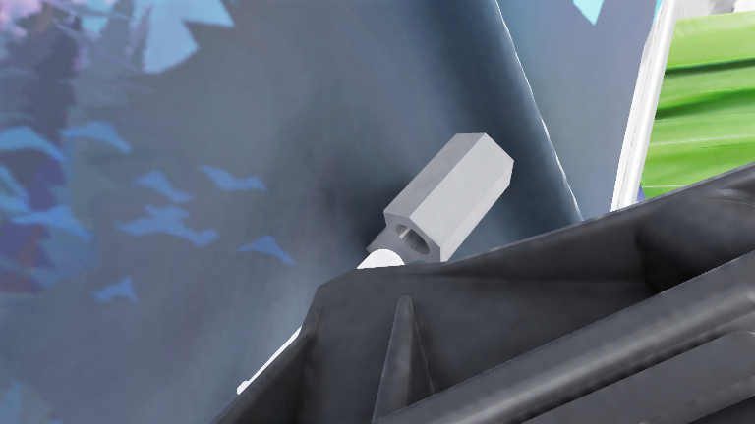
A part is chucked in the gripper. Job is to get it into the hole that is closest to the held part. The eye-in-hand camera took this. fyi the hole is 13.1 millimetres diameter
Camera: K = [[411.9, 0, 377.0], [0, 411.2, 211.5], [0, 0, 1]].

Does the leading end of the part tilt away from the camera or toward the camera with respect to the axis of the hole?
away

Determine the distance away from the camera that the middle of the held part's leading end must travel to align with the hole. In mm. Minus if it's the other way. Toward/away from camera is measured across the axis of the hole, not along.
1.1
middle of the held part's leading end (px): (395, 258)
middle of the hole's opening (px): (412, 239)
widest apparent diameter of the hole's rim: 43 px
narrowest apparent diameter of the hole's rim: 15 px
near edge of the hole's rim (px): (417, 233)
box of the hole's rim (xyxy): [395, 224, 429, 254]
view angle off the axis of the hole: 68.9°
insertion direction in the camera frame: [0.65, -0.68, 0.35]
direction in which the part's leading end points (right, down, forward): [0.59, -0.57, 0.58]
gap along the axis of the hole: 8.5 mm
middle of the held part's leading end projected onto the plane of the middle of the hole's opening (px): (412, 238)
